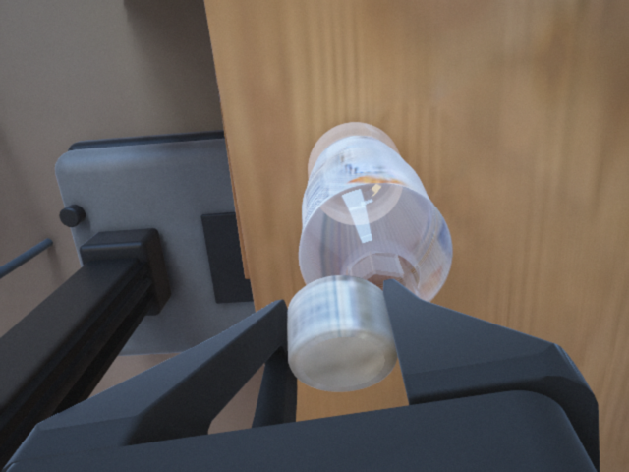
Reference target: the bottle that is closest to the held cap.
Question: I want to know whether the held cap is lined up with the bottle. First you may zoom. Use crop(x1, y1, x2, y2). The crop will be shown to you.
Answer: crop(220, 150, 530, 460)
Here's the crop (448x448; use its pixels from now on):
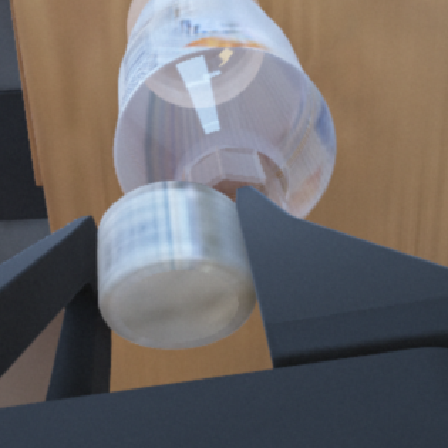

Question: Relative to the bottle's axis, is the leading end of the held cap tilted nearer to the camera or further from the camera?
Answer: Nearer

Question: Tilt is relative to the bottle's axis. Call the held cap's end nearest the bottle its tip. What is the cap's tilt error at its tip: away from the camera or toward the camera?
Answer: The tip is off by 18° toward the camera.

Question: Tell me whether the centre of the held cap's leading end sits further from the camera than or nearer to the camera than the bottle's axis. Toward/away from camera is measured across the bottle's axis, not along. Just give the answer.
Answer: Nearer

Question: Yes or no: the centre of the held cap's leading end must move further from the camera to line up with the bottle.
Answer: Yes

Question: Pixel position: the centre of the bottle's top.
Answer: (234,222)

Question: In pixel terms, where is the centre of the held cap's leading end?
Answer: (171,227)

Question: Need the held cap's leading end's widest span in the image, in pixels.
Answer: 135 px

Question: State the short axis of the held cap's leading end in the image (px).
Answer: 91 px

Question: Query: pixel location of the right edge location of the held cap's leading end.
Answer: (238,218)

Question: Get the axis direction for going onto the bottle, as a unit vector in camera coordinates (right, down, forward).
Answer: [0.02, -0.36, 0.93]

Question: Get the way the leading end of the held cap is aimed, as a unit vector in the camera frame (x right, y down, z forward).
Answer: [-0.03, -0.63, 0.77]

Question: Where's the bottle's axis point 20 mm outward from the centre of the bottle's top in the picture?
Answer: (246,274)

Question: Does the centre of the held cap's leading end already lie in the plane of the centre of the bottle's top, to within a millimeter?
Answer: No

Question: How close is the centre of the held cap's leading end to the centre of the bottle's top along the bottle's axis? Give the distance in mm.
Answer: 10.6 mm

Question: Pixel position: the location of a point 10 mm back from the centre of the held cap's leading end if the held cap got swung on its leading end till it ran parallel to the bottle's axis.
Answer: (172,254)

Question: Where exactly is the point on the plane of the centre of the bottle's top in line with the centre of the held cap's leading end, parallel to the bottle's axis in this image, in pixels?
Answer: (169,202)

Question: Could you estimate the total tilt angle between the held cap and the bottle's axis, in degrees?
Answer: 18°

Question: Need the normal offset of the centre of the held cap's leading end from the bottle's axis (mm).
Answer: 14.8 mm
